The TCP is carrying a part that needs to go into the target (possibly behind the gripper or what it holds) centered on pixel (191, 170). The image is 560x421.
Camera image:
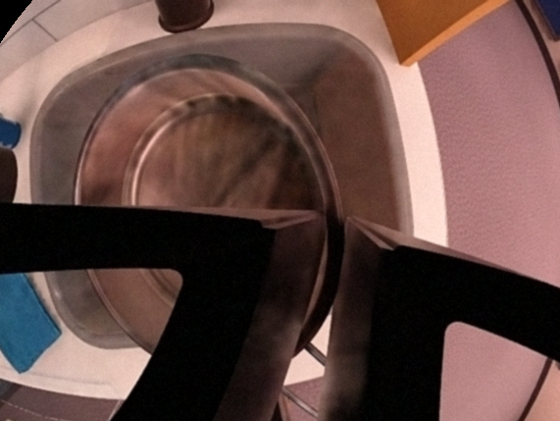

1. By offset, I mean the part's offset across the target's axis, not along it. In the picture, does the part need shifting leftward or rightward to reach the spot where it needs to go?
It needs shifting leftward.

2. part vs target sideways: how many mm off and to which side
13.9 mm, right

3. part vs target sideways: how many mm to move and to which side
13.9 mm, left

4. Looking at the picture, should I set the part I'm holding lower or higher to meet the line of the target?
higher

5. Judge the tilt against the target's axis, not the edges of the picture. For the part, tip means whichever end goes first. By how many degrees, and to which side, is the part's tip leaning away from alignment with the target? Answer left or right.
23 degrees, right

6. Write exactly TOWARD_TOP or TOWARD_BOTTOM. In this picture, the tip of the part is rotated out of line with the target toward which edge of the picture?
TOWARD_TOP

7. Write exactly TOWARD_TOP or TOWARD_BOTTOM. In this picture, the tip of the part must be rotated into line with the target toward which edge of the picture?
TOWARD_BOTTOM

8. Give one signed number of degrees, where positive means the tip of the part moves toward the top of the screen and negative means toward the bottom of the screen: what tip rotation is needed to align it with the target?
-7
